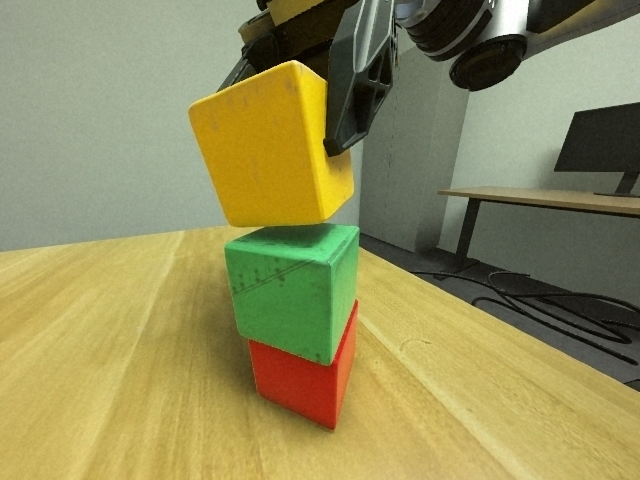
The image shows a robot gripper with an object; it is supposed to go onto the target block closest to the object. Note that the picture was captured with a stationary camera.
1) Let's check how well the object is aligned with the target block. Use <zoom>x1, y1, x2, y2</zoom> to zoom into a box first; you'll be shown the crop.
<zoom>140, 20, 430, 310</zoom>
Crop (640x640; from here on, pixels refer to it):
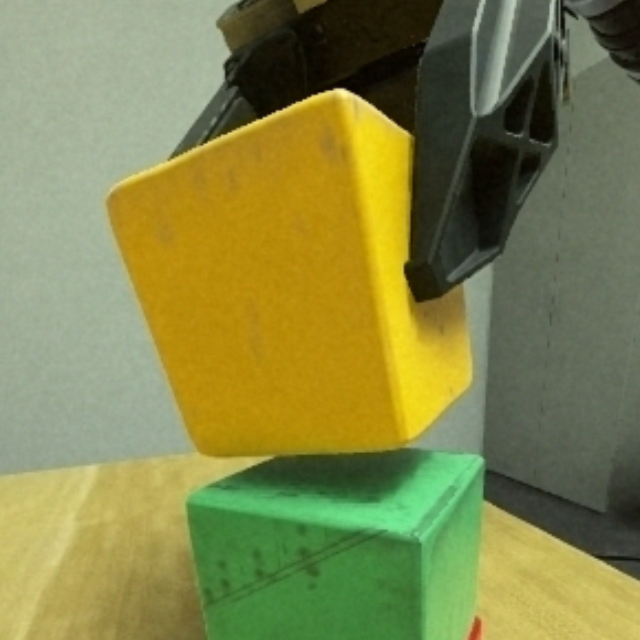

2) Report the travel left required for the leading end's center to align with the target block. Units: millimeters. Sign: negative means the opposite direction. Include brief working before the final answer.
Leading end at (349, 420), target block at (352, 470)
Gap along the axis ≈ 7.5 mm
Pushed straight on, it lands at (350, 457)
Its miss has a component of 1.5 px left
Scale that way ≈ 5.36 px/mm
Offset = 1.5 / 5.36 = 0.3 mm
Answer: -0.3

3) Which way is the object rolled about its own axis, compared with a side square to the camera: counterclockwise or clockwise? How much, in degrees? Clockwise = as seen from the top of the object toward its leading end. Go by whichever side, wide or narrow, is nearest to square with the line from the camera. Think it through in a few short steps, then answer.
Across its leading end, its midline runs from (265, 426) to (450, 412)
Square to the camera, that would run from (243, 442) to (450, 398)
So it's rolled about 31° clockwise
Answer: clockwise, 31°

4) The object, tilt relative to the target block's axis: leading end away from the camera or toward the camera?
away

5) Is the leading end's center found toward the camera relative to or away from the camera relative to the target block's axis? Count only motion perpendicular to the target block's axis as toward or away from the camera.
away

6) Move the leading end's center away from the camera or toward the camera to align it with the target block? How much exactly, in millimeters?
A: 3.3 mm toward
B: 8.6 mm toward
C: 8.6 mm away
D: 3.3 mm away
B

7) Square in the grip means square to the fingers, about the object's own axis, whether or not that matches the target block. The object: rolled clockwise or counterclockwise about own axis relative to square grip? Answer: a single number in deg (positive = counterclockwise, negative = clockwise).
+1

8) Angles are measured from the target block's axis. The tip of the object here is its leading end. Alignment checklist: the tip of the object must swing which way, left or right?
left

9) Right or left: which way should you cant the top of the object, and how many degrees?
Right, 10 degrees

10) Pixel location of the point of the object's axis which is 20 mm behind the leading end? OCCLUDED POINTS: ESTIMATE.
(324, 308)

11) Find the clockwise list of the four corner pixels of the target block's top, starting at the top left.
(176, 494), (315, 437), (487, 453), (425, 535)

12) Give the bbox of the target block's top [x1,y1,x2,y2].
[176, 437, 487, 535]

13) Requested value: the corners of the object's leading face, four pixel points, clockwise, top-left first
(193, 461), (316, 401), (476, 385), (409, 453)

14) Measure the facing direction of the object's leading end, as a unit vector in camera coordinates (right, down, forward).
[0.18, 0.91, 0.38]

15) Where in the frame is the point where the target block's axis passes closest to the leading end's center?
(351, 429)

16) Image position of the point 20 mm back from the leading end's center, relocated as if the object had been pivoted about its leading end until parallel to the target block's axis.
(344, 307)
